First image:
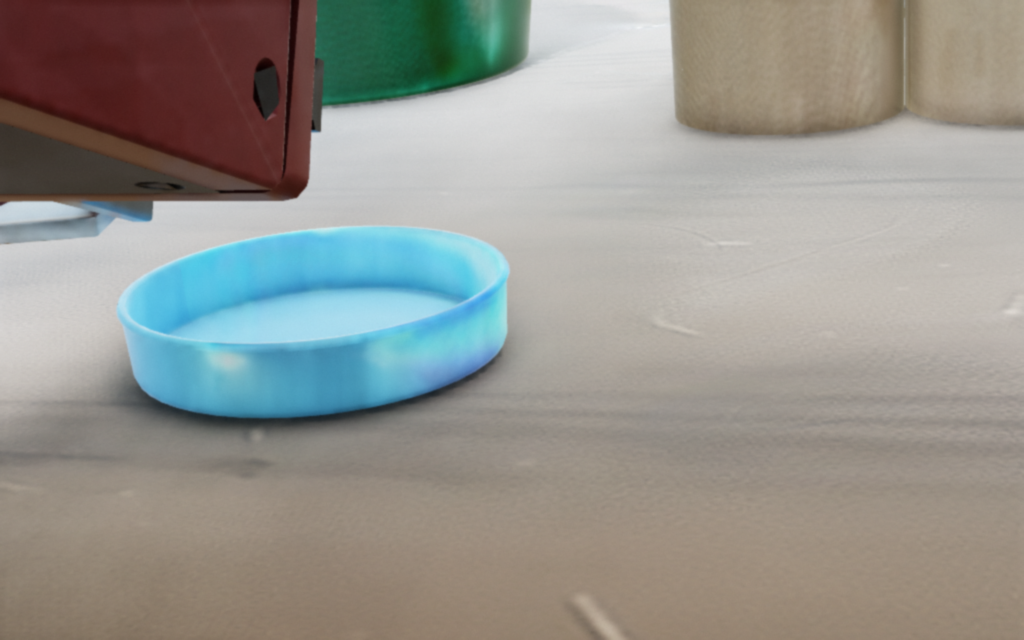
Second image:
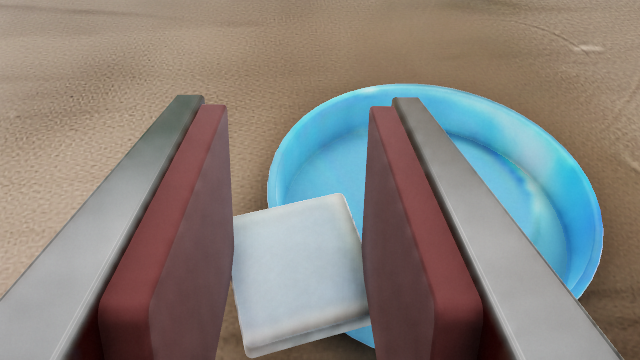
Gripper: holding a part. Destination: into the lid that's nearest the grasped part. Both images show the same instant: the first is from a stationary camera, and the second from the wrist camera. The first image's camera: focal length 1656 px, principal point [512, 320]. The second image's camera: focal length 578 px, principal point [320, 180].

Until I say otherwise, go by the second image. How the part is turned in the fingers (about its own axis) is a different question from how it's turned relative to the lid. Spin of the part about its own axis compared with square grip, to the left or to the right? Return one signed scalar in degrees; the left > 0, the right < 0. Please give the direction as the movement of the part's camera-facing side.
-14.4
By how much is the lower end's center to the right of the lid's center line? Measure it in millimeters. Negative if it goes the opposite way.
-20
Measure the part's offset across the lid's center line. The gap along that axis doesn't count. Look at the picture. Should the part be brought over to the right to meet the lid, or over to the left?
right
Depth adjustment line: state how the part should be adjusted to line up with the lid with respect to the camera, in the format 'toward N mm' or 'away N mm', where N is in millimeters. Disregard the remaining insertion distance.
away 38 mm
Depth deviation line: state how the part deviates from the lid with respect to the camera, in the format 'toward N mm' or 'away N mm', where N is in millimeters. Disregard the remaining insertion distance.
toward 38 mm
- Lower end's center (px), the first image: [55, 223]
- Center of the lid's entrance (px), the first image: [314, 278]
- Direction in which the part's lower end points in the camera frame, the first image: [0.08, 0.95, 0.31]
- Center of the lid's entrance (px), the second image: [432, 186]
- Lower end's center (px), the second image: [299, 273]
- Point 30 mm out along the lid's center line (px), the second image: [462, 69]
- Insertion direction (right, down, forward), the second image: [-0.03, 0.67, 0.75]
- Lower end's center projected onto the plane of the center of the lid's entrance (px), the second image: [299, 336]
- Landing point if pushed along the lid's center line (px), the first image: [76, 340]
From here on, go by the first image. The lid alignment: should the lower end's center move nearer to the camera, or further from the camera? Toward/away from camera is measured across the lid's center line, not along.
Further
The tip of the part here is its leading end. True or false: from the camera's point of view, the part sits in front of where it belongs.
True
